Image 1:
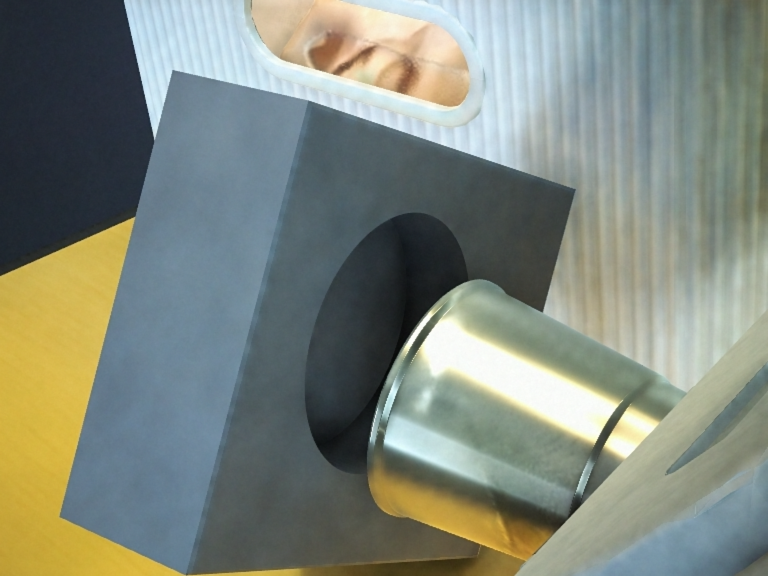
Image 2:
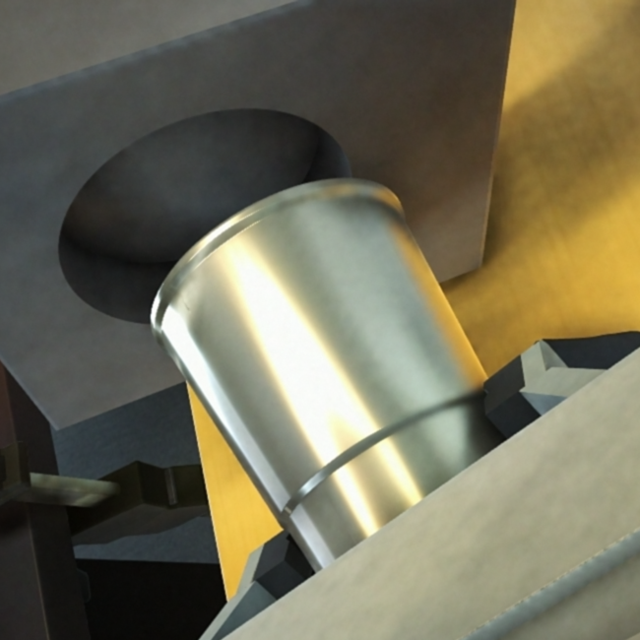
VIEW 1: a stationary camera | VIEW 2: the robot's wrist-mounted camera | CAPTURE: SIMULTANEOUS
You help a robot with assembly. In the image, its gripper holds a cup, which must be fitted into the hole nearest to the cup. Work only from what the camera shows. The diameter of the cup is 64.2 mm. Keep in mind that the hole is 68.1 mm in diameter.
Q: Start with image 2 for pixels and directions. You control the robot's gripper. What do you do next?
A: Swing the cup's back end 5 degrees to the left and 6 degrees nearer to the camera, pivoting on its leading end. Shift the cup 9.6 mm to the left and 11.3 mm nearer to the camera. Then push it straight in.
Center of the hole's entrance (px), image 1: (391, 344)
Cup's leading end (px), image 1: (439, 397)
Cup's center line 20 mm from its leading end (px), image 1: (506, 427)
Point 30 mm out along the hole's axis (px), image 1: (490, 376)
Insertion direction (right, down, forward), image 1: [-0.79, -0.24, 0.56]
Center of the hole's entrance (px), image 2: (213, 229)
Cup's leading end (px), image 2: (280, 275)
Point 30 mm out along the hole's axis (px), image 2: (259, 332)
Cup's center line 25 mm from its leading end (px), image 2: (331, 361)
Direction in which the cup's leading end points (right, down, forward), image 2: [-0.48, -0.80, 0.37]
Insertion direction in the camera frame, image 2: [-0.40, -0.79, 0.47]
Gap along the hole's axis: 11.1 mm
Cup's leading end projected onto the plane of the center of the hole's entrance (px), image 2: (264, 240)
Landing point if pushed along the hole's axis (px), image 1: (405, 385)
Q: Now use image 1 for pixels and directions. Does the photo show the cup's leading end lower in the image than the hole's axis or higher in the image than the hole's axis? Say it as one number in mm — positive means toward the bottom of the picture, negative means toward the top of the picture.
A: +8.9
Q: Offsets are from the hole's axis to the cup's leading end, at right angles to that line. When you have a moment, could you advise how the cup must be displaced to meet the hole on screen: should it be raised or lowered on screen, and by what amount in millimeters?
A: Raised, 8.9 mm
